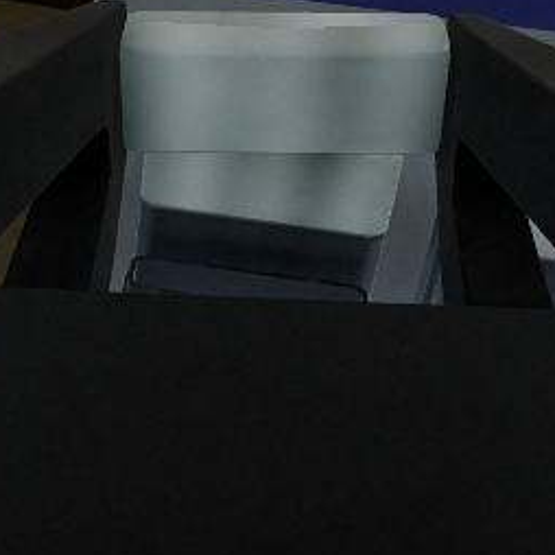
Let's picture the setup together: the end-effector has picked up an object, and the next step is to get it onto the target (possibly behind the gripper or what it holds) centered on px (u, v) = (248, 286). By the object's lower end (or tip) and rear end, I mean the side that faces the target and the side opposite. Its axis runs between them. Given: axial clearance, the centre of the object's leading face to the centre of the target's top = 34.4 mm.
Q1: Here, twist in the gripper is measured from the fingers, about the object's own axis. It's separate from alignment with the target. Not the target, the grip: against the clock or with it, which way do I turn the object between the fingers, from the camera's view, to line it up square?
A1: with

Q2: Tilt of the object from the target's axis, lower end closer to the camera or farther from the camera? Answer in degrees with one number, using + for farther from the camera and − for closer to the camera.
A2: 0

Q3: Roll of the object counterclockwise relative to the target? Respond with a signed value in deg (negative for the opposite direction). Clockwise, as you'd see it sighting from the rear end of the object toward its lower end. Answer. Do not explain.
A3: 4

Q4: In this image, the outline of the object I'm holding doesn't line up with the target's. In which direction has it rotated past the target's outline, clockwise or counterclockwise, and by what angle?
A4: Counterclockwise, 4°.
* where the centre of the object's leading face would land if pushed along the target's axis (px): [237, 374]
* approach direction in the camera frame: [-0.13, 0.82, 0.55]
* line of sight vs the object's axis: 56°

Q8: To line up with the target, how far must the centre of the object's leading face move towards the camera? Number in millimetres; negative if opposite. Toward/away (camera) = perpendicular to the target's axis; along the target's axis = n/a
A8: -15
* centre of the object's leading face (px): [281, 132]
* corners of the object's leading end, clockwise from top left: [126, 109], [434, 112], [444, 156], [119, 154]
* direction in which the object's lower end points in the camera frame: [-0.01, 0.84, 0.54]

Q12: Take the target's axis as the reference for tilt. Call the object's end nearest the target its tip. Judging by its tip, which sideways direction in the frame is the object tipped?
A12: Right
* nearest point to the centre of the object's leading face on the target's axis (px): [289, 55]
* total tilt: 7°
